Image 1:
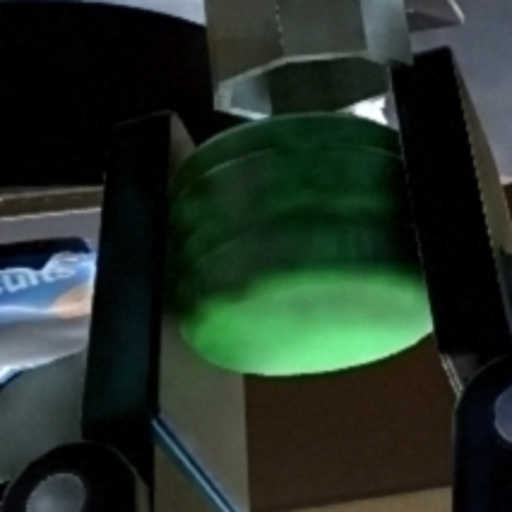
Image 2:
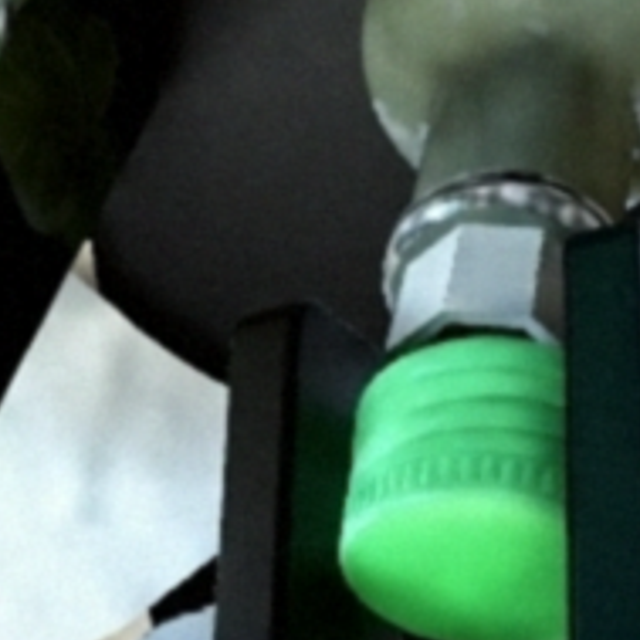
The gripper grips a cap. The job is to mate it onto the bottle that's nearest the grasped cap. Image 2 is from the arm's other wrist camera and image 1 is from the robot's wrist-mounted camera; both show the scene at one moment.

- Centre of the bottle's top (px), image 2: [485, 393]
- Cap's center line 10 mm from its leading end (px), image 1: [306, 260]
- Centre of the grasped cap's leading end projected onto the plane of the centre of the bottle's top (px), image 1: [285, 101]
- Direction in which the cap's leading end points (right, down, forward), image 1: [-0.12, -0.83, 0.54]

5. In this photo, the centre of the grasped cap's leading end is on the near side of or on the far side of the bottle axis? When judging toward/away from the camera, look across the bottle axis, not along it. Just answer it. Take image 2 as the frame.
Near side

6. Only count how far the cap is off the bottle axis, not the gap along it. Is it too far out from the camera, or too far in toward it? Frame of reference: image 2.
Too far in toward the camera, 3.9 mm.
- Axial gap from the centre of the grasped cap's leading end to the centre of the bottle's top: 7.1 mm

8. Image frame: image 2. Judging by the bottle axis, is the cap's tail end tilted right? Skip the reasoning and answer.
Yes
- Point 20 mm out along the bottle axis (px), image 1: [341, 286]
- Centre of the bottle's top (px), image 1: [313, 88]
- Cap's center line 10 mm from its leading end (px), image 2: [495, 511]
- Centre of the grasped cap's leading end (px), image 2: [503, 417]
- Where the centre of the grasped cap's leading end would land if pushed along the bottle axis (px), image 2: [512, 366]
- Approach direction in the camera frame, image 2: [0.16, -0.60, 0.78]

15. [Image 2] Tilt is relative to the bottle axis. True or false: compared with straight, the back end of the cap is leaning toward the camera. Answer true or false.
false

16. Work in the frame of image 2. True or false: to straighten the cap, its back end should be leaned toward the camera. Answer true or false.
true
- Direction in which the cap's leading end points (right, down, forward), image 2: [0.12, -0.76, 0.64]
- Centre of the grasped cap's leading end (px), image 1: [294, 168]

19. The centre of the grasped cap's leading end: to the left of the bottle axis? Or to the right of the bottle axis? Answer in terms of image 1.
Left

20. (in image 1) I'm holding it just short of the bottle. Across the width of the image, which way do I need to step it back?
To the right.
